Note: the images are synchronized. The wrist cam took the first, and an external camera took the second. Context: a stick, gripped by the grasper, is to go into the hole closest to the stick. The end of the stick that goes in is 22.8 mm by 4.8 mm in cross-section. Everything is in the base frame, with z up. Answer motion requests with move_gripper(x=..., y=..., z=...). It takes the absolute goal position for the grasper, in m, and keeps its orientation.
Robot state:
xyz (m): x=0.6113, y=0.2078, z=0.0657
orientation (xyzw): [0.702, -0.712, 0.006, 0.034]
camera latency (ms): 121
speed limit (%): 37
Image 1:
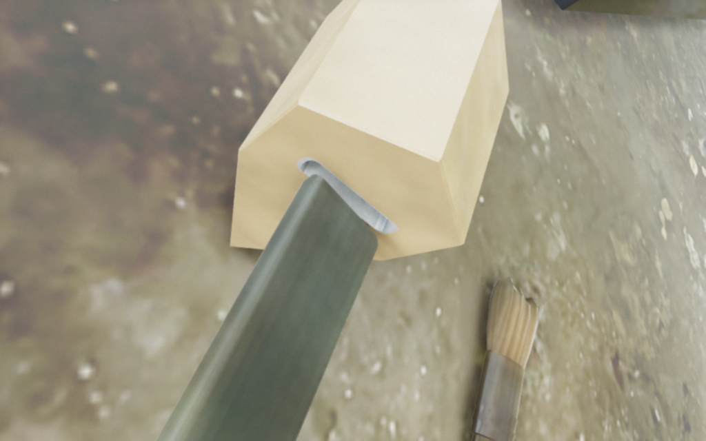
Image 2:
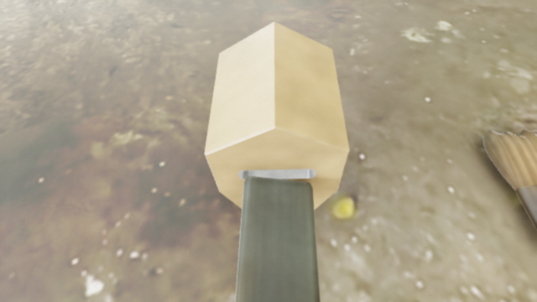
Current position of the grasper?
x=0.6113, y=0.2078, z=0.0657
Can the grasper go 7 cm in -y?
move_gripper(x=0.6113, y=0.1378, z=0.0657)
